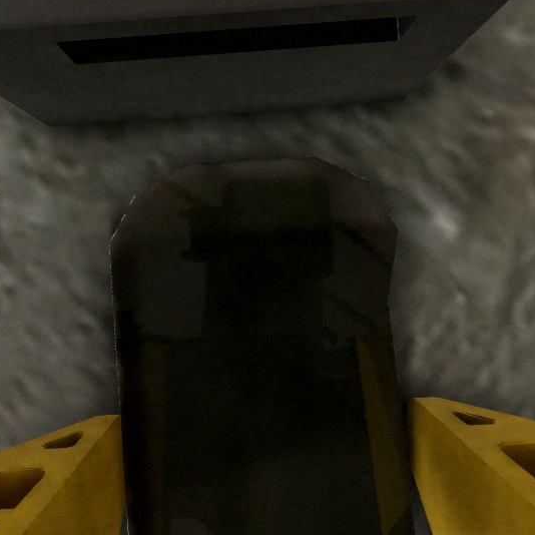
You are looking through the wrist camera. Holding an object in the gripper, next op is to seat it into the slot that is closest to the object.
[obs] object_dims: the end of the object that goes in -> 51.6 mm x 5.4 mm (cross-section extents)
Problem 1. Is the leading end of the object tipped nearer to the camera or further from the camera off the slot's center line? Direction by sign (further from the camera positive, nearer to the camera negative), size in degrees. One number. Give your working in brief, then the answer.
Leading end at (246, 160)
50 mm back along its center line: (266, 405)
If it were straight, that would be at (265, 408)
The difference has a component of 2.5 px further from the camera
At about 1.77 px/mm, that's 2.5 / 1.77 = 1.4 mm
Its rear end leans asin(1.4 / 50) = 2° that way, so its leading end points nearer to the camera
=> -2
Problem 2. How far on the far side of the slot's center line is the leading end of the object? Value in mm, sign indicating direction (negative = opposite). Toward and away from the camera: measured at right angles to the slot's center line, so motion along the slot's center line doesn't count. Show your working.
Leading end at (246, 160), slot at (237, 41)
Gap along the axis ≈ 14.9 mm
Pushed straight in, it lands at (240, 86)
Its miss has a component of 44.6 px further from the camera
Scale that way ≈ 2.3 px/mm
Offset = 44.6 / 2.3 = 19.4 mm
=> +19.4
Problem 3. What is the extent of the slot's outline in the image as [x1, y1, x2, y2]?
[55, 15, 417, 64]
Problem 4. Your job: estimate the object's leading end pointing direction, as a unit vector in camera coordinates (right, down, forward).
[-0.08, -1.00, -0.02]
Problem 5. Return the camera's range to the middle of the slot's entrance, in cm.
7.7 cm
